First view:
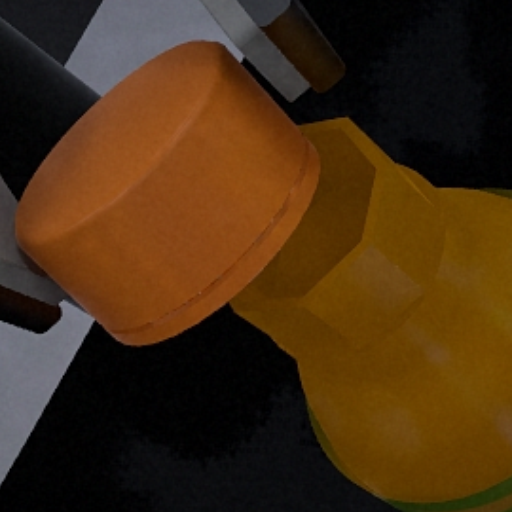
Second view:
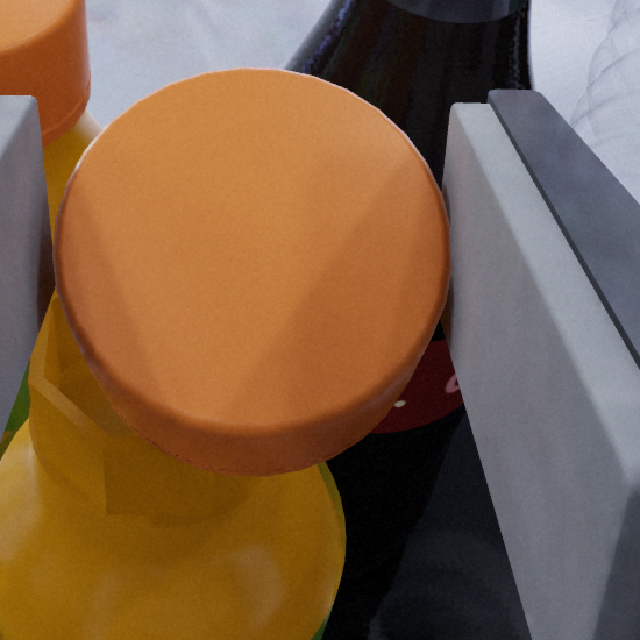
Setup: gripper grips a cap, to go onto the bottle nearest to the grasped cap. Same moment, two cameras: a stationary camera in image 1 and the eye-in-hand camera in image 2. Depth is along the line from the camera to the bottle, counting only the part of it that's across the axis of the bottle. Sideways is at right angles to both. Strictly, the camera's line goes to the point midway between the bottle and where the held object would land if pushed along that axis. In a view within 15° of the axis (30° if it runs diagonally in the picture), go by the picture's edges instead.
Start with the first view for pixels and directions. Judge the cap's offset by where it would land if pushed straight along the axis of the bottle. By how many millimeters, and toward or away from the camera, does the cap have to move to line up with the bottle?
2 mm toward the camera.
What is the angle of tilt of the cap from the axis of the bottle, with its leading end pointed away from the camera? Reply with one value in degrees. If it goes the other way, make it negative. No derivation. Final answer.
-19
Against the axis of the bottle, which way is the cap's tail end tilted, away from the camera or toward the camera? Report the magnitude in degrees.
19 degrees away
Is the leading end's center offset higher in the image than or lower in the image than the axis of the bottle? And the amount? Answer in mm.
8 mm lower
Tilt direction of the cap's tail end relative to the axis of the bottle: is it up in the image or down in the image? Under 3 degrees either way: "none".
up
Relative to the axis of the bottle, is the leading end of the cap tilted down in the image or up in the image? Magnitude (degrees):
9 degrees down
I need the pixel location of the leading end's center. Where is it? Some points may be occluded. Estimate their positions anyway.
(213, 242)
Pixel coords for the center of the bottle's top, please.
(291, 214)
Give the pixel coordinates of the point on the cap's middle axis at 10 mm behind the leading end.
(157, 183)
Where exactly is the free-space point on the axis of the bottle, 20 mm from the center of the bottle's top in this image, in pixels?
(186, 129)
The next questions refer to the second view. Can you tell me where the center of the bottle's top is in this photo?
(163, 340)
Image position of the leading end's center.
(253, 308)
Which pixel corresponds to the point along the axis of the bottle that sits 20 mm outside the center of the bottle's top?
(166, 195)
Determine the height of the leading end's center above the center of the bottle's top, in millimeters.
6
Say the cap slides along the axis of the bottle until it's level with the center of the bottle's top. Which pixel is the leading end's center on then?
(248, 343)
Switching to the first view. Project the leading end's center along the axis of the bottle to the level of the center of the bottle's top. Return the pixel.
(241, 262)
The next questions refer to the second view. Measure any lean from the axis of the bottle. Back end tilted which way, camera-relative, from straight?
Toward the camera.
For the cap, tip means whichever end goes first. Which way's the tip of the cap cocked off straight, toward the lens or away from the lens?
Away
